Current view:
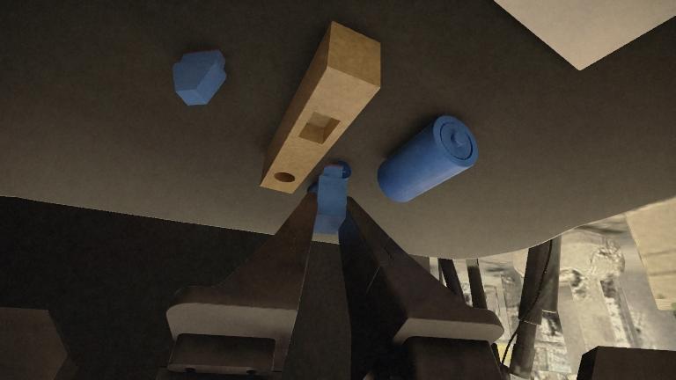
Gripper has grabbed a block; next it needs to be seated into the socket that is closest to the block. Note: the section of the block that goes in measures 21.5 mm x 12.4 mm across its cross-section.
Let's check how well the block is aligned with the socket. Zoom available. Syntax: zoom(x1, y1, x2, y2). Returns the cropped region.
zoom(240, 80, 440, 280)
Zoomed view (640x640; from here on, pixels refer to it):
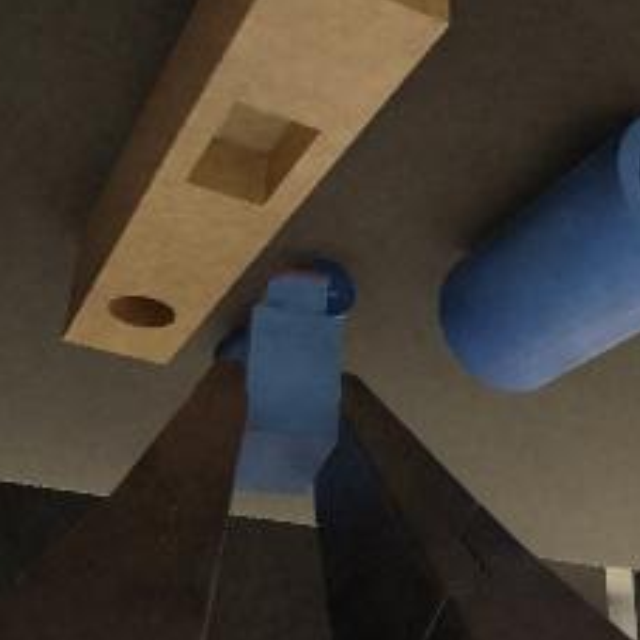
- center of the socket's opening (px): [250, 157]
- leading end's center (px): [289, 299]
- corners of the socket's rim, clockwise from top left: [234, 100], [322, 130], [263, 206], [184, 182]
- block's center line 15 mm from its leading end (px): [282, 389]
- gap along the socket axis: 22 mm
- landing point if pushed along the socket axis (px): [298, 178]
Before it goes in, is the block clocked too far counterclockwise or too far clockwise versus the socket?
counterclockwise
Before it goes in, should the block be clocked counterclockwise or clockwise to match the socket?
clockwise
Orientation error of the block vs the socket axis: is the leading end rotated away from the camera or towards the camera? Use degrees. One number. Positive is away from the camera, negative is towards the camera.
3
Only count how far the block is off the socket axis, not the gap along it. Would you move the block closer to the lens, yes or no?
Yes
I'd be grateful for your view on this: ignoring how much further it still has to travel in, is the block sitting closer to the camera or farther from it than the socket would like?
farther
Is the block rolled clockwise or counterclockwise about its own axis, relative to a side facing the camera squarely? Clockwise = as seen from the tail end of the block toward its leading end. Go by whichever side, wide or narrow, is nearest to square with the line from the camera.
clockwise
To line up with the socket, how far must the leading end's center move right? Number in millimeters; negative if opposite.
-8
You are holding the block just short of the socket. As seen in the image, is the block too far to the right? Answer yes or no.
Yes
